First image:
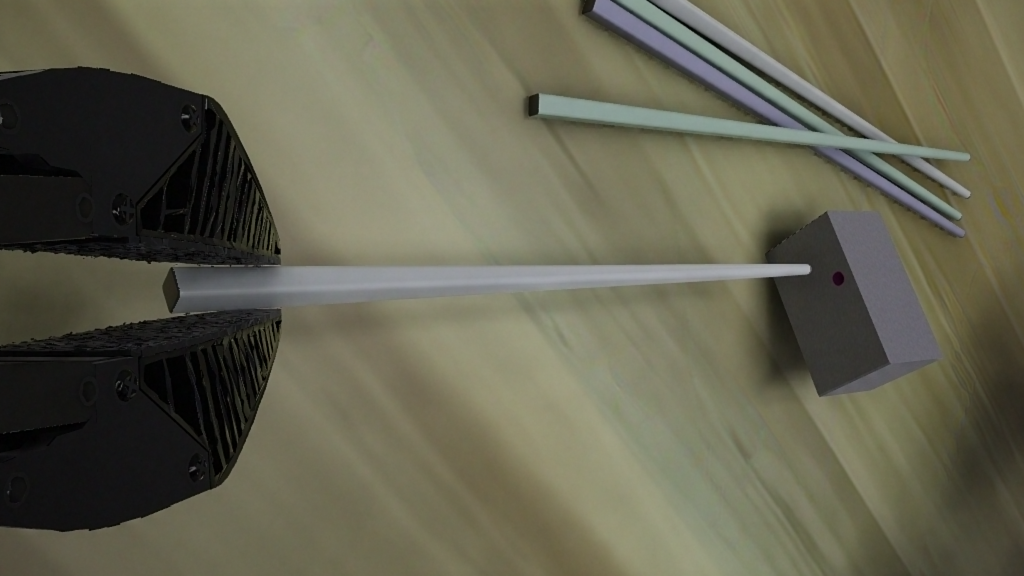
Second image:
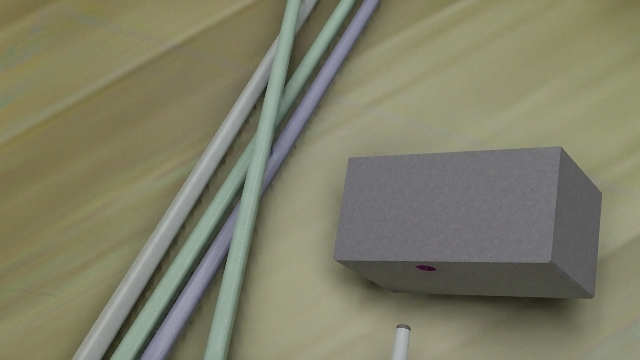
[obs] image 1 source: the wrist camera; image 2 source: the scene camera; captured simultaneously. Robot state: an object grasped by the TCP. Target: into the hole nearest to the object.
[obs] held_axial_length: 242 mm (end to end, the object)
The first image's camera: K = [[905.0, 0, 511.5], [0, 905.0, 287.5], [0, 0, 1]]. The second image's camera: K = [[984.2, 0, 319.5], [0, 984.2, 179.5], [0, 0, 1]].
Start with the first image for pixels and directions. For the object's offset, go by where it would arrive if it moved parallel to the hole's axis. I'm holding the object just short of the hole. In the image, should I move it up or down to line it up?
down
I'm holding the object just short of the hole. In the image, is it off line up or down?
up
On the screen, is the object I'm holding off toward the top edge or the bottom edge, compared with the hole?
top
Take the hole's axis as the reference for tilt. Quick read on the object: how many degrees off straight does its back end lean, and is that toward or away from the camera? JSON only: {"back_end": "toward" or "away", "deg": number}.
{"back_end": "toward", "deg": 11}
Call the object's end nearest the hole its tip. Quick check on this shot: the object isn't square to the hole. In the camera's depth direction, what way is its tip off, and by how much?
Away from the camera, 11°
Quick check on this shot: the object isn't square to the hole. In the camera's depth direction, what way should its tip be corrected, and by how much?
Toward the camera, 11°
